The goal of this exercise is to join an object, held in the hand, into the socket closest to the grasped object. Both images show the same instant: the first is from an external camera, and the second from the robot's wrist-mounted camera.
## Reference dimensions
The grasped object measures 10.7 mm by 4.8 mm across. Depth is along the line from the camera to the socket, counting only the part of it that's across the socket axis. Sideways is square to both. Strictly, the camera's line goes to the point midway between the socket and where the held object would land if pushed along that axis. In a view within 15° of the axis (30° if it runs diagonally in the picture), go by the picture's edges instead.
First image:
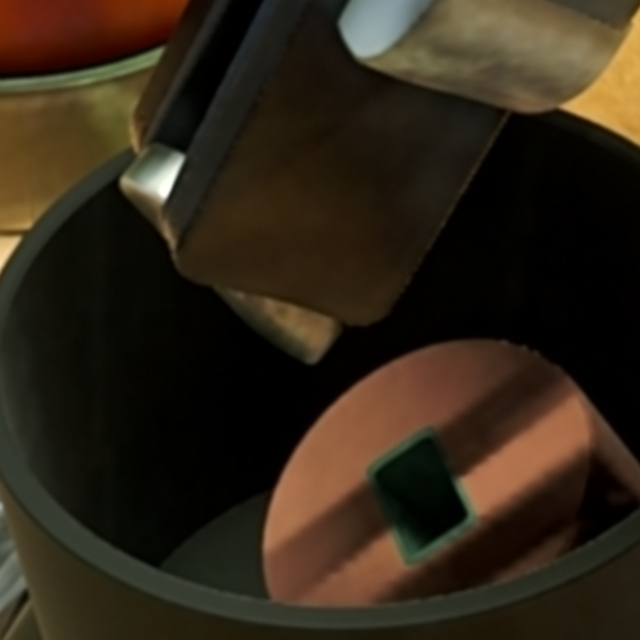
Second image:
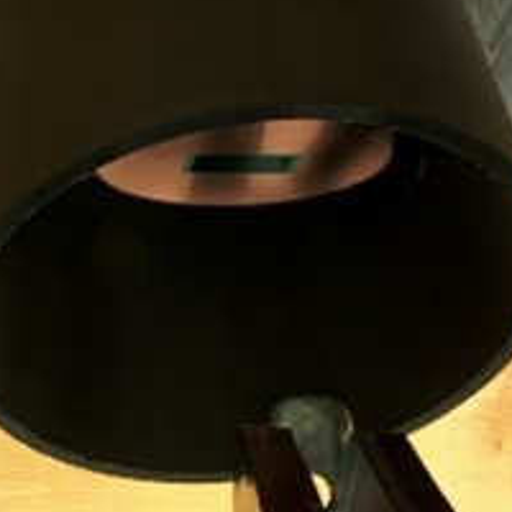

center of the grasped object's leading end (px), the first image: [309, 338]
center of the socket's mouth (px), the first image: [419, 494]
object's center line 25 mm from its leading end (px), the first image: [157, 173]
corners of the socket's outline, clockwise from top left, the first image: [371, 472], [429, 432], [470, 517], [409, 558]
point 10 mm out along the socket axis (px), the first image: [374, 447]
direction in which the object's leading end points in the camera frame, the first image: [0.50, 0.58, 0.64]
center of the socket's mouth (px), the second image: [240, 164]
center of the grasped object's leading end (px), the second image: [309, 398]
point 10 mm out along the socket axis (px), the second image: [242, 232]
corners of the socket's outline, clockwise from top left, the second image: [195, 154], [295, 155], [284, 173], [188, 172]
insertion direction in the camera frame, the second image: [0.01, -0.98, 0.19]
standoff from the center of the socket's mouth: 34.2 mm
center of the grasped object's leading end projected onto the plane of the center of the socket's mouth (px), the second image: [300, 153]
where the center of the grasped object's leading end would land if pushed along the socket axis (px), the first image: [477, 517]
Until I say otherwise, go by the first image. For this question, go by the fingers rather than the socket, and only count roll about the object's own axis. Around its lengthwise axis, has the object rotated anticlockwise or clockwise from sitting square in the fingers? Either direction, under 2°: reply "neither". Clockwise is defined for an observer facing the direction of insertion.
anticlockwise
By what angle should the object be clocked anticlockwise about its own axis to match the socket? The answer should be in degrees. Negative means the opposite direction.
-25.3
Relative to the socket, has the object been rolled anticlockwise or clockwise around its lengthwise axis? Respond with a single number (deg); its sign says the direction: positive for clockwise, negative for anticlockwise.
-25.3
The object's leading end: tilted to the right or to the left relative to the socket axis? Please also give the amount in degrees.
left, 0.5°
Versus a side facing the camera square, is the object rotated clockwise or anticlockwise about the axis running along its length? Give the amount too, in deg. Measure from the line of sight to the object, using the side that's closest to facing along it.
anticlockwise, 12.8°
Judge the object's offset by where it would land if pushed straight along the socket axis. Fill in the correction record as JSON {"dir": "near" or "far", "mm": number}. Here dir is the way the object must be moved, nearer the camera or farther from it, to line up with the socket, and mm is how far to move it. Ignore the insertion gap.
{"dir": "far", "mm": 8.4}
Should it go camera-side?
No.
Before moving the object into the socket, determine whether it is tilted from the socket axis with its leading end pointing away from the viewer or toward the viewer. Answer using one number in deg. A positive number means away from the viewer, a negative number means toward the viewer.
-0.4
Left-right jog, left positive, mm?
2.8 mm
